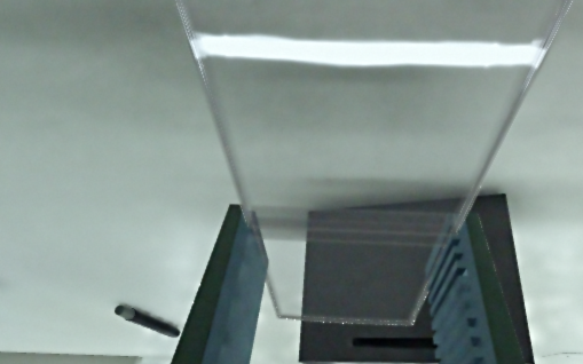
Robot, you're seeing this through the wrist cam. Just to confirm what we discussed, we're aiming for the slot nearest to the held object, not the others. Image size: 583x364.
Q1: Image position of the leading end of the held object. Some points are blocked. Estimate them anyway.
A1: [344, 321]

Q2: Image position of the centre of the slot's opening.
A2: [422, 342]

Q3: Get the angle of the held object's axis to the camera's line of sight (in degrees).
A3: 23

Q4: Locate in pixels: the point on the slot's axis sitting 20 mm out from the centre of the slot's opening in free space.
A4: [424, 333]

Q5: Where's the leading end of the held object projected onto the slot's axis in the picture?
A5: [423, 339]

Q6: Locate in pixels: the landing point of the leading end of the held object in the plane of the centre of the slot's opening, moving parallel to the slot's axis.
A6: [347, 325]

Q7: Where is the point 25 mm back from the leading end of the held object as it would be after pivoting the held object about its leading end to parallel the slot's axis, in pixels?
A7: [329, 303]

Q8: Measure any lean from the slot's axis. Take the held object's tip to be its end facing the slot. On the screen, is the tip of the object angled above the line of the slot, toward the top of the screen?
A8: No

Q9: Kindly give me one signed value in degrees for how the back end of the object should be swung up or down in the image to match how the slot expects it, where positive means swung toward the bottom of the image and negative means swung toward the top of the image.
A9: +11°

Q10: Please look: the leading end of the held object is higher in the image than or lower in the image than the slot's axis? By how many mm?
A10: 7.9 mm higher

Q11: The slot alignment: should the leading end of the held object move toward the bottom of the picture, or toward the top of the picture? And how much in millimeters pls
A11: 7.9 mm down

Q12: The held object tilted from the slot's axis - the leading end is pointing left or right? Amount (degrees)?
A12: 12 degrees left

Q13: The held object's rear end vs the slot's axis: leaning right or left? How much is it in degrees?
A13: 12 degrees right
